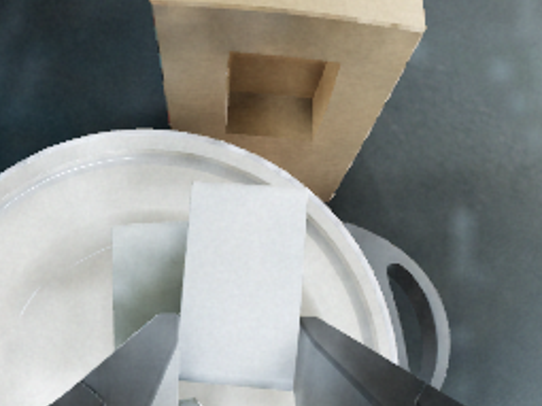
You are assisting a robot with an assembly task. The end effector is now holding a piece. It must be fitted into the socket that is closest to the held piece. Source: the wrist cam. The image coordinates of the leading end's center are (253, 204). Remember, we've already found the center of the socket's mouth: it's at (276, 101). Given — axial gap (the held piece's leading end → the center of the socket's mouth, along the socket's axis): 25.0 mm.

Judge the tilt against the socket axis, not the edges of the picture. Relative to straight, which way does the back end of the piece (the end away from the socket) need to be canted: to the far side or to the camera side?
Camera side
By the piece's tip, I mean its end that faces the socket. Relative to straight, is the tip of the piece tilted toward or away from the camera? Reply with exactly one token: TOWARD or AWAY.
TOWARD
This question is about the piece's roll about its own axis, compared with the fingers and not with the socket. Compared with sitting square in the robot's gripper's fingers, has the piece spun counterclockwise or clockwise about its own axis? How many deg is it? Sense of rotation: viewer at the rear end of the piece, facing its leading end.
9° counterclockwise
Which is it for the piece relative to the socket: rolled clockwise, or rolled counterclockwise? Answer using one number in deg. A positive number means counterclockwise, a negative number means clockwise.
+6
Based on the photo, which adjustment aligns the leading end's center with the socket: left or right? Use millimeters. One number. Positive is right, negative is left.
+3.8
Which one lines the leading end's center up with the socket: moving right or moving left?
Right
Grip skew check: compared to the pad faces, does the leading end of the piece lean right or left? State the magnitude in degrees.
5° right
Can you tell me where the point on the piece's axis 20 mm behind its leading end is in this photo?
(246, 299)
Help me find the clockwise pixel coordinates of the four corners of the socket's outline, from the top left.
(226, 51), (343, 63), (314, 141), (223, 132)
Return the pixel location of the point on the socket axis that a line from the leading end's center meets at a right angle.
(271, 206)
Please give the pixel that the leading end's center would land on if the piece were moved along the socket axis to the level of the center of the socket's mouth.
(259, 100)
